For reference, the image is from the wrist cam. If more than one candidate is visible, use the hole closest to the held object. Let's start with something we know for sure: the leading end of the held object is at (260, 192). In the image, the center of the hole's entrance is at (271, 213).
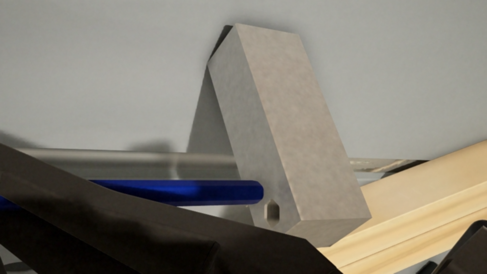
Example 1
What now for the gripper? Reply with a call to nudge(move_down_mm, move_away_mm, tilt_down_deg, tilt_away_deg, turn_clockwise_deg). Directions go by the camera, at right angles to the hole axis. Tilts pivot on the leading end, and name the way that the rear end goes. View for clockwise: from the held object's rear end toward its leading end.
nudge(5.9, 1.7, 0, 2, 0)
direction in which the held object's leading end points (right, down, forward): [0.82, 0.05, 0.57]
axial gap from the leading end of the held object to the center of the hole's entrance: 5.0 mm
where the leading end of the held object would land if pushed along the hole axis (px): (274, 192)
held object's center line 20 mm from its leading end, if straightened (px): (196, 192)
